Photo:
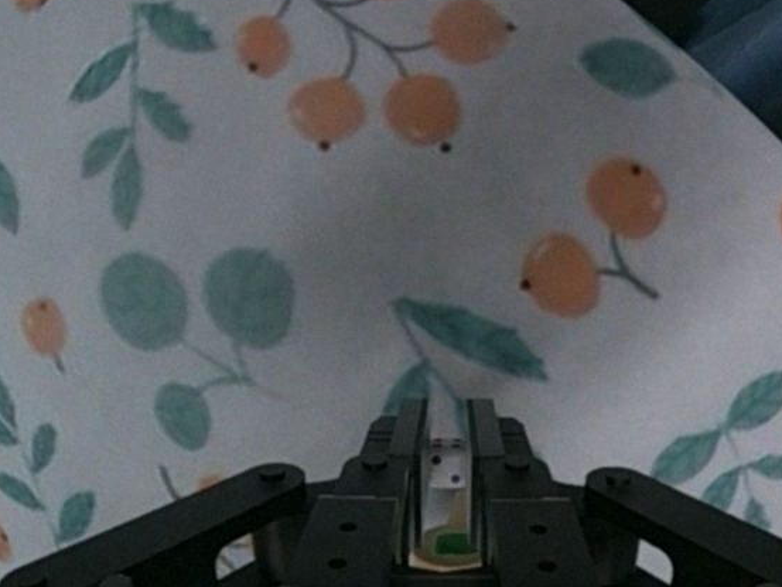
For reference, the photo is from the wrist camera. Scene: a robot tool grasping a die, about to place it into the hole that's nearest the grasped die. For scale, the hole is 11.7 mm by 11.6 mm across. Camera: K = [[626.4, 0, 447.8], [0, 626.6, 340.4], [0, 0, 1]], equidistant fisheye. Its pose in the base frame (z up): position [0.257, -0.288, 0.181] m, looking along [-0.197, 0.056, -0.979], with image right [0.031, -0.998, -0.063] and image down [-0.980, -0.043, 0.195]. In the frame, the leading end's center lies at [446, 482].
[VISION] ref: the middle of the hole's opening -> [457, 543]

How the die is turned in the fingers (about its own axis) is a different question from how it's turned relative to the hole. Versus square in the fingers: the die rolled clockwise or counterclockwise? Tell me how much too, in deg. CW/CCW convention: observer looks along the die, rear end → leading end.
clockwise, 1.9 degrees
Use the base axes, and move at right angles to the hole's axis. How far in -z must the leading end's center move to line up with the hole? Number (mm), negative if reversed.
-4.6
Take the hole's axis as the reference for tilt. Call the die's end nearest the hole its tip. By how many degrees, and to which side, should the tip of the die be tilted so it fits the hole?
4.7° to the right
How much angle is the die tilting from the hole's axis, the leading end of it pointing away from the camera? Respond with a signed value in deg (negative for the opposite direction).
-3.3
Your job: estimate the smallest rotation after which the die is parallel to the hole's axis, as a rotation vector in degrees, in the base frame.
[0, -4, 4]
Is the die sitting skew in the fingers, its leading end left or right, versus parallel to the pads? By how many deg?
right, 0.1 degrees
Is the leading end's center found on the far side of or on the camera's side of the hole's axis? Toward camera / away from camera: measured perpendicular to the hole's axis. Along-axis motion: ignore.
far side
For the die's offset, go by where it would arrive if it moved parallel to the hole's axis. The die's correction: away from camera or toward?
Toward the camera.
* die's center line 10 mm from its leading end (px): [447, 446]
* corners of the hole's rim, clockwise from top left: [437, 533], [480, 532], [479, 553], [433, 555]
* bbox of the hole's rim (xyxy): [433, 532, 480, 555]
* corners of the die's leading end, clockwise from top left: [428, 475], [467, 476], [466, 490], [425, 489]
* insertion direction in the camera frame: [0.07, 0.98, 0.19]
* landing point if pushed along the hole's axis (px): [451, 535]
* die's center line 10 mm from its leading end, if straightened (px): [443, 447]
